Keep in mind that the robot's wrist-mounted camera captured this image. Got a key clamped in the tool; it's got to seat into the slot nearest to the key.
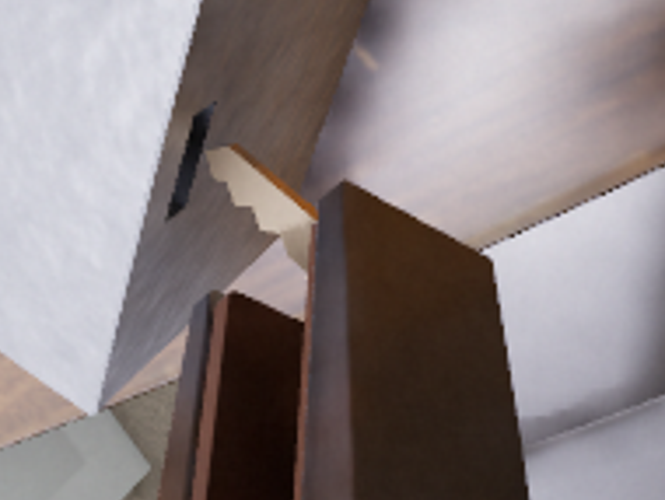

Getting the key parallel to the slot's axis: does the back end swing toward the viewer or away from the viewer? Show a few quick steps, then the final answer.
Leading end at [209, 148]
10 mm back along its center line: [262, 195]
If it were straight, that would be at [273, 184]
The difference has a component of 2.5 px toward the viewer
At about 2.01 px/mm, that's 2.5 / 2.01 = 1.2 mm
Its back end leans asin(1.2 / 10) = 7° that way, so its leading end points away from the viewer
Final answer: Away
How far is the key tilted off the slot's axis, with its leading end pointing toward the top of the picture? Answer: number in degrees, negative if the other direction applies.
11
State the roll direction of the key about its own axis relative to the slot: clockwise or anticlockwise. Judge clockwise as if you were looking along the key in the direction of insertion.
Clockwise
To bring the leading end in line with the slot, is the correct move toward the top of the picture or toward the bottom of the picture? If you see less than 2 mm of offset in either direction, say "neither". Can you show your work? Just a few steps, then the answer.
Leading end at [209, 148], slot at [189, 163]
Gap along the axis ≈ 1.3 mm
Pushed straight in, it lands at [201, 143]
Its miss has a component of 23.6 px toward the top of the picture
Scale that way ≈ 7.56 px/mm
Offset = 23.6 / 7.56 = 3.1 mm
Final answer: Down
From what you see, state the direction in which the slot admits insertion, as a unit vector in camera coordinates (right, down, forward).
[-0.85, -0.47, 0.26]
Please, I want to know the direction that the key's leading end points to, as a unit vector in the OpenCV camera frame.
[-0.71, -0.59, 0.39]
